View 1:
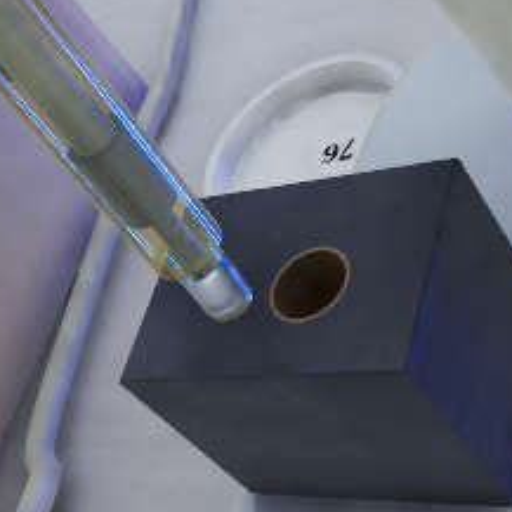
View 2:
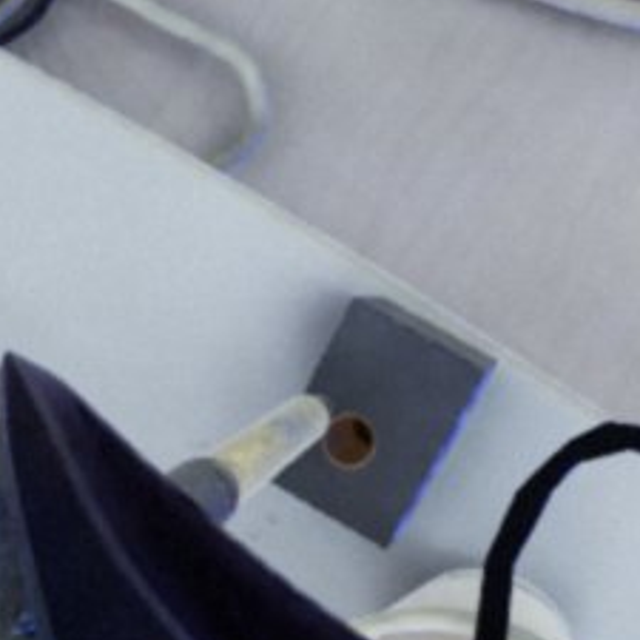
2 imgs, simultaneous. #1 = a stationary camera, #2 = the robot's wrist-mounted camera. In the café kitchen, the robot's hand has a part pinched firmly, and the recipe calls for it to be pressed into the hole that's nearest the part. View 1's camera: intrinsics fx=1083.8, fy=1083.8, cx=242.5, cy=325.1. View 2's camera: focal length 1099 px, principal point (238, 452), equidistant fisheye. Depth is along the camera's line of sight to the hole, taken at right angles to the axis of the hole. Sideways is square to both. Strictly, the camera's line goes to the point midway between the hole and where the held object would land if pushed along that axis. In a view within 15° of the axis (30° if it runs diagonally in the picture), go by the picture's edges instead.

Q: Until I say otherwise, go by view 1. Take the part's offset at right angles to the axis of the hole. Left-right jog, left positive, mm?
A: -9 mm
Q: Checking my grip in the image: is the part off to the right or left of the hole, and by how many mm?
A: Left, 9 mm
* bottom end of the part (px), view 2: (317, 409)
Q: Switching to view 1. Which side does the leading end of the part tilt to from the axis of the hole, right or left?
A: left
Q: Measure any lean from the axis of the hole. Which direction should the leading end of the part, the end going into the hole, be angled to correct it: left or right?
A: right
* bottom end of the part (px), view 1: (231, 302)
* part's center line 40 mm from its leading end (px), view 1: (42, 74)
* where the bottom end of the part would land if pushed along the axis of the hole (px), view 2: (326, 405)
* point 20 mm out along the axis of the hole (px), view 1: (229, 192)
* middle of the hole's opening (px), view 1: (308, 284)
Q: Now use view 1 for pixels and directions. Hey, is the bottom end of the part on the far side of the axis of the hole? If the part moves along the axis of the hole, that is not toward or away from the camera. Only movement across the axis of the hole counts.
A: no
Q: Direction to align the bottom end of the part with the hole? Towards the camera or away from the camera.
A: away
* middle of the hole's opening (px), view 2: (349, 440)
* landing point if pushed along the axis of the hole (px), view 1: (265, 337)
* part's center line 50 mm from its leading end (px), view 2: (255, 454)
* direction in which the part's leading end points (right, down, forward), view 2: [0.28, -0.19, 0.94]
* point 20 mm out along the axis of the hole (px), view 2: (328, 453)
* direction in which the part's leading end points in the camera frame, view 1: [0.48, 0.57, 0.67]
